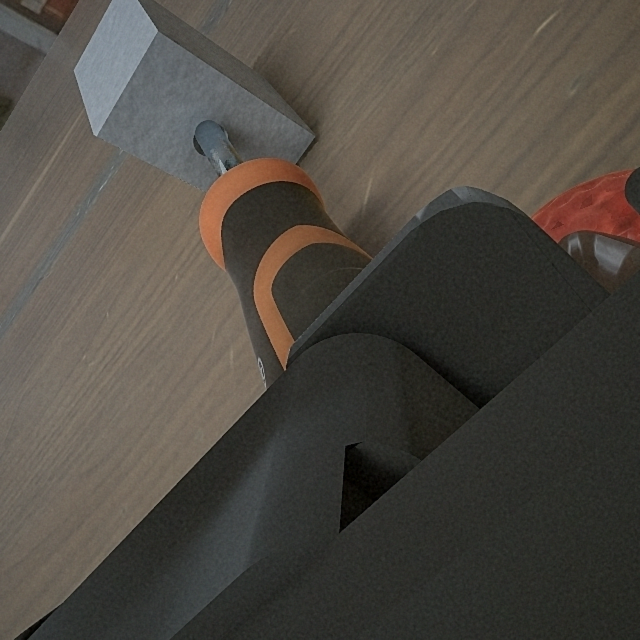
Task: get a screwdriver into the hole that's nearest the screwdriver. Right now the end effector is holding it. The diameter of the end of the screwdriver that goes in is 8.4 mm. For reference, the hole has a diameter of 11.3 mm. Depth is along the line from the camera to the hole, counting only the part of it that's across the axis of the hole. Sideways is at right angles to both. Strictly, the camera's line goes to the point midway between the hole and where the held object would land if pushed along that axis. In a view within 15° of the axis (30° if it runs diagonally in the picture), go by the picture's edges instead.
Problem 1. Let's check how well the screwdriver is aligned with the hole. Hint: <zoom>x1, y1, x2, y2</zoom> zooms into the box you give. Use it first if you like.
<zoom>160, 90, 260, 190</zoom>
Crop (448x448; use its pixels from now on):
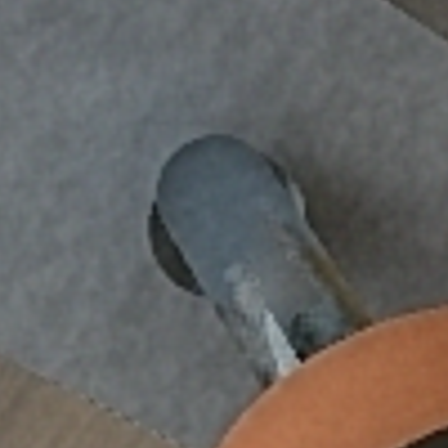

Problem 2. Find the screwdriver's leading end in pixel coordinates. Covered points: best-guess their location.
(213, 190)

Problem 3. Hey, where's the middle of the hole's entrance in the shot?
(227, 225)

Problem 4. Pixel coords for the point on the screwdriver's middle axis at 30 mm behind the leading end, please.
(342, 394)

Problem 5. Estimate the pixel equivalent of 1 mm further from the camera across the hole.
13.1

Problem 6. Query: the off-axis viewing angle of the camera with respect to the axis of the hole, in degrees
28 deg

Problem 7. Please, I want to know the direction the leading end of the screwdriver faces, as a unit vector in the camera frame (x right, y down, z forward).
[-0.39, -0.63, 0.68]

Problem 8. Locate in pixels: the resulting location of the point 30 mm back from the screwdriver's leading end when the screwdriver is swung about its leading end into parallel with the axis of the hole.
(333, 385)

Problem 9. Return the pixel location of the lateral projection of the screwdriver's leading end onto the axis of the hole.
(232, 233)

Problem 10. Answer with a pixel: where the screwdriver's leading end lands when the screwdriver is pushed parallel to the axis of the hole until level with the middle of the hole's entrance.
(208, 182)

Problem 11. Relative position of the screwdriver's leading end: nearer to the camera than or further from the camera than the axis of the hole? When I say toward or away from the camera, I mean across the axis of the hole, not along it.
Nearer

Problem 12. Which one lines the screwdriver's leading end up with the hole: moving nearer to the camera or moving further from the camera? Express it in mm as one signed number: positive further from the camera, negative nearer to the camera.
3.5

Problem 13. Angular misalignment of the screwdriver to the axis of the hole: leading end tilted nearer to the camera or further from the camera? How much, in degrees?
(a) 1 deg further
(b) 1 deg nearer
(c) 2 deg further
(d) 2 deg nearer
d

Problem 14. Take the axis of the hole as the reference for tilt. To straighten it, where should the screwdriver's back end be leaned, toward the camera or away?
It should be leaned toward the camera.
